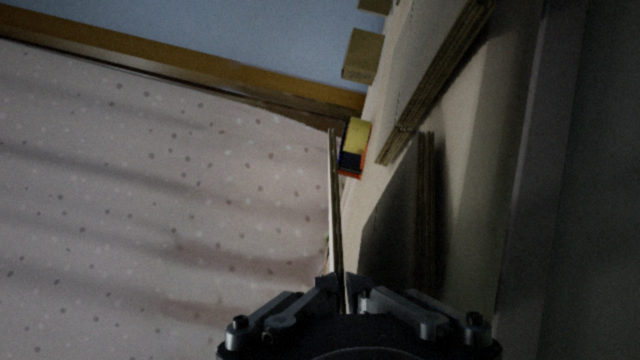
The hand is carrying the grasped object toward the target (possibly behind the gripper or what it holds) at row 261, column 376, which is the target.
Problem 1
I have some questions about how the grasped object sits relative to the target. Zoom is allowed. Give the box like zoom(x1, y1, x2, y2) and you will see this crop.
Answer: zoom(170, 20, 510, 360)
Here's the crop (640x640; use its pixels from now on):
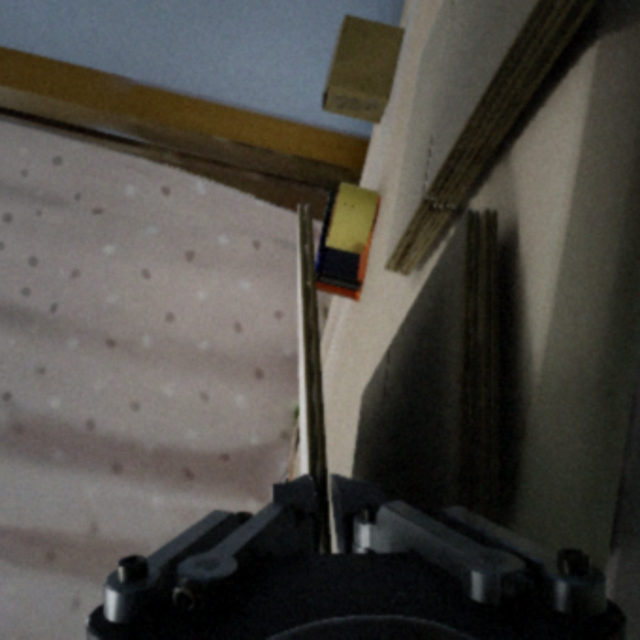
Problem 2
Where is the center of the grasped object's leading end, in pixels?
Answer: (316, 471)
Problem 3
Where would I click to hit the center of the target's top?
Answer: (388, 453)
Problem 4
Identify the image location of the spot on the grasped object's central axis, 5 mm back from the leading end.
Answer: (306, 471)
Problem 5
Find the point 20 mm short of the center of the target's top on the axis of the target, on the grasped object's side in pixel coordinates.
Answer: (352, 445)
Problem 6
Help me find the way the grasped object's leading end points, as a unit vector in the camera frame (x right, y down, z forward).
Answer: [1.00, -0.02, -0.01]
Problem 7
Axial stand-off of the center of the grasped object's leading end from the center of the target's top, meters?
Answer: 0.037 m
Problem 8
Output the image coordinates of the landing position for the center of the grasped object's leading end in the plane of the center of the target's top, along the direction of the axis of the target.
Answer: (386, 488)
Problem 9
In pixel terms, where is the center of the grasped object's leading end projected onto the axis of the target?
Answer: (321, 437)
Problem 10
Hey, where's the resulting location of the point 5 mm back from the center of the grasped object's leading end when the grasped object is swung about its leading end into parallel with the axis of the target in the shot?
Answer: (307, 469)
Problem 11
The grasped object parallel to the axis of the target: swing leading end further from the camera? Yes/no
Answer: yes
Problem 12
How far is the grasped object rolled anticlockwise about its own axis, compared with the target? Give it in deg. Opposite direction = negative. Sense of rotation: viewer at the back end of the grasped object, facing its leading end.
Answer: +3
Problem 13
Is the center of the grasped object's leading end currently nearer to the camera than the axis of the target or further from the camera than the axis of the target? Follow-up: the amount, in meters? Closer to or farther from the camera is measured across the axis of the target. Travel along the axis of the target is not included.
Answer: Unclear from this view: probably between 0.019 m nearer and 0.000 m. I'd look again from closer, or from another side.
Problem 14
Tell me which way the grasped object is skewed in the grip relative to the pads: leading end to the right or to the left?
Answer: right
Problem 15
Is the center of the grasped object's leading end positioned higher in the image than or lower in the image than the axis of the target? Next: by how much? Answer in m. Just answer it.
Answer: lower, 0.018 m
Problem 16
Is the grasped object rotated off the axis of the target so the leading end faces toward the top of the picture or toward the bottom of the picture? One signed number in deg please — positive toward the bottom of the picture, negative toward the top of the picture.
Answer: -14
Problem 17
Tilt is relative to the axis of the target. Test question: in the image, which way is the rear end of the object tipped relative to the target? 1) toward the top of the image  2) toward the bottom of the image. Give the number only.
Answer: 2
